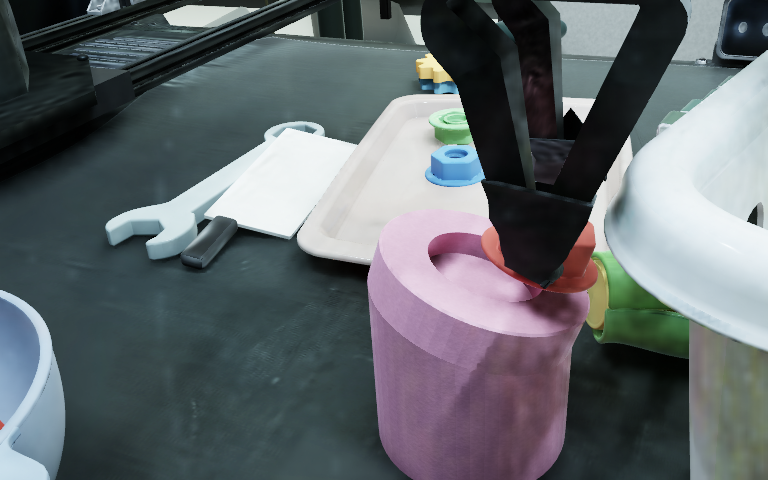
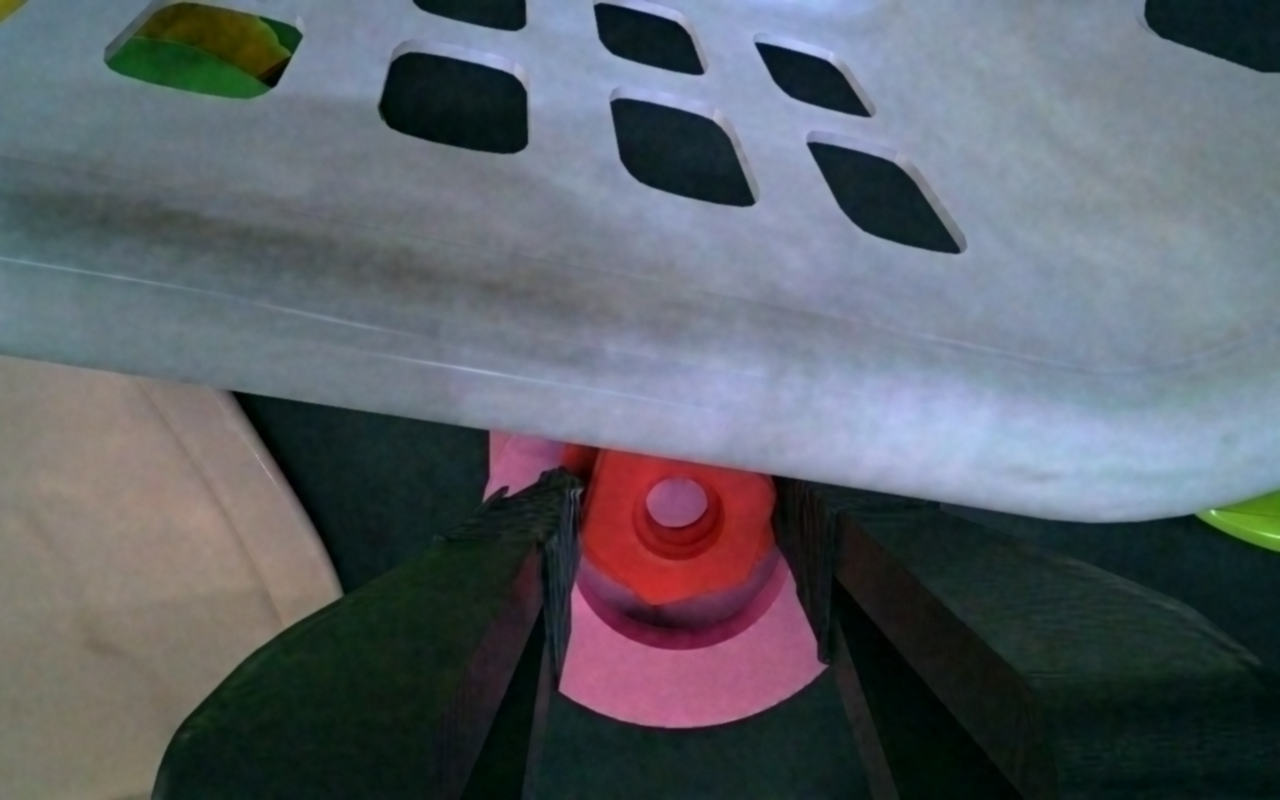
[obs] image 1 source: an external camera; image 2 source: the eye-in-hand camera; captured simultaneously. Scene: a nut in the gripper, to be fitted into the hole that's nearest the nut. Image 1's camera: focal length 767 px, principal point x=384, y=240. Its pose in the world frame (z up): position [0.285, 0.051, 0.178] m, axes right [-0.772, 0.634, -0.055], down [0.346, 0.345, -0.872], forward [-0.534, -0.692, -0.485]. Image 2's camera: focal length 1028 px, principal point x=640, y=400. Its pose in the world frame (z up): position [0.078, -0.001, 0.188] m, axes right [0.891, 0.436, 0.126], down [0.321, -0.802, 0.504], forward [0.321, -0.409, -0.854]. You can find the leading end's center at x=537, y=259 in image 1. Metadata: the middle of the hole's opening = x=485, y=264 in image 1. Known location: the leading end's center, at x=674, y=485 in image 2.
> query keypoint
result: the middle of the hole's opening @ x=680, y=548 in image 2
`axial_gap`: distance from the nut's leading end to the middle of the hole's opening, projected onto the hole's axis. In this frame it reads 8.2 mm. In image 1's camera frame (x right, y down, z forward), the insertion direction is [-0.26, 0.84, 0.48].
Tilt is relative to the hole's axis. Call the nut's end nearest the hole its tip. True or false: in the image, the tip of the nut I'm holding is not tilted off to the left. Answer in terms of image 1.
True

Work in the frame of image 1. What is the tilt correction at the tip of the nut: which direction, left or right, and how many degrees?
Left, 2°
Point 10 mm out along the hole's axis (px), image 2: x=683, y=573

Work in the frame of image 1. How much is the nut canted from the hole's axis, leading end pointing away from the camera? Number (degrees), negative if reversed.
0
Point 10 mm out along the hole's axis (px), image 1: x=496, y=236
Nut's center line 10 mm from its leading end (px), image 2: x=677, y=510
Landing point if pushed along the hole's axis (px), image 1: x=527, y=282
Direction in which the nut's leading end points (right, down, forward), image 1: [-0.23, 0.85, 0.48]

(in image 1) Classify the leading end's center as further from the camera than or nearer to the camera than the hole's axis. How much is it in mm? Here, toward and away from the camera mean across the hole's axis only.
Nearer, 0.1 mm
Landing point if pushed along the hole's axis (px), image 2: x=672, y=469
